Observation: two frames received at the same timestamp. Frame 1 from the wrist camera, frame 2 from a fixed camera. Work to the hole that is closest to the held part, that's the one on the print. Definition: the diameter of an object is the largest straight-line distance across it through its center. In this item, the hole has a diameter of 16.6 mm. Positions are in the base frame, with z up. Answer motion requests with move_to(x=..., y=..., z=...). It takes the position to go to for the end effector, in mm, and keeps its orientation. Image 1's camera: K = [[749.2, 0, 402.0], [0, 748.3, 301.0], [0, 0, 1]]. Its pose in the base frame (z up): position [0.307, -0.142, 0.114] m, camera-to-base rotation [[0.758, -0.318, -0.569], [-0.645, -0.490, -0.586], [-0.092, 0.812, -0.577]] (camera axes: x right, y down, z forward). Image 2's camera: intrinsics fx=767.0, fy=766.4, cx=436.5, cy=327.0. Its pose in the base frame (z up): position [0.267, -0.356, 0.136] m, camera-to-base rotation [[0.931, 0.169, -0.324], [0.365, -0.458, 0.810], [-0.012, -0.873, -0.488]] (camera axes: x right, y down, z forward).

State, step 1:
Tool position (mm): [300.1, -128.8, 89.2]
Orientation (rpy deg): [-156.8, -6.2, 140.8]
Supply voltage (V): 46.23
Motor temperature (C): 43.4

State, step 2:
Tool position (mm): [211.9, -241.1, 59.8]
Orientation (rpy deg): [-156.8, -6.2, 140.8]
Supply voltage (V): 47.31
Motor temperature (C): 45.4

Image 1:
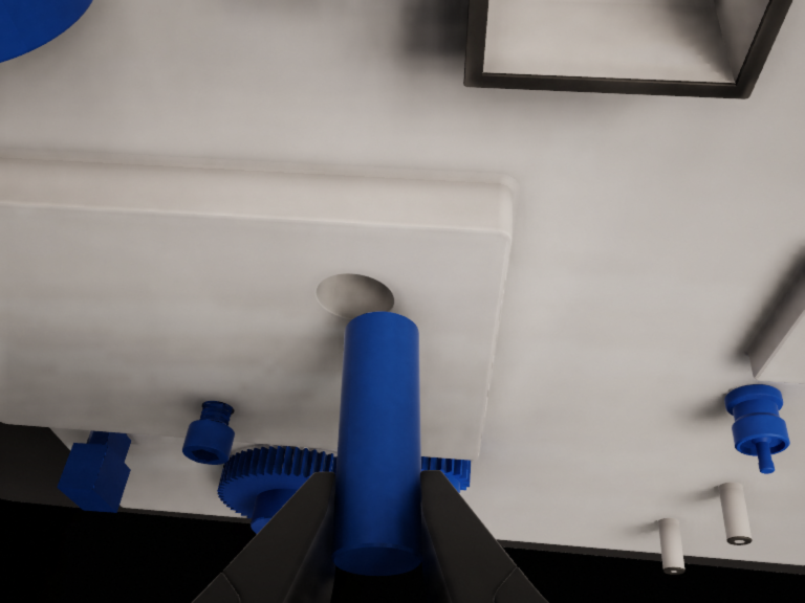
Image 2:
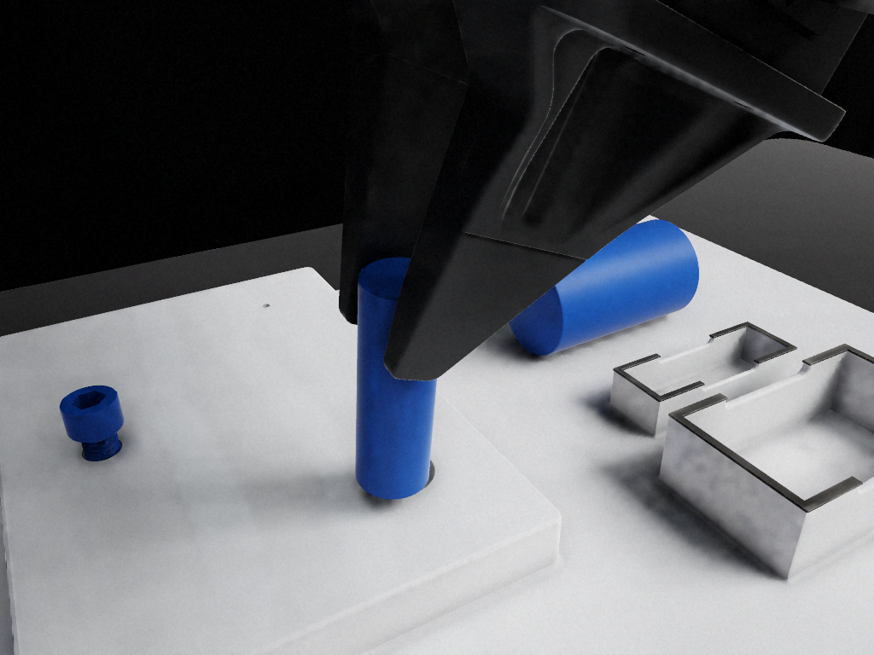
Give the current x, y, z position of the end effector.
[211.9, -241.1, 59.8]
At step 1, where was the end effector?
[300.1, -128.8, 89.2]
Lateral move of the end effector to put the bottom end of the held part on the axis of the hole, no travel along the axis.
move_to(x=209.8, y=-233.7, z=59.8)
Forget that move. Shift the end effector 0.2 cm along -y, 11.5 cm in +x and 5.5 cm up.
move_to(x=326.9, y=-243.1, z=114.8)
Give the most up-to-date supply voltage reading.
47.31 V
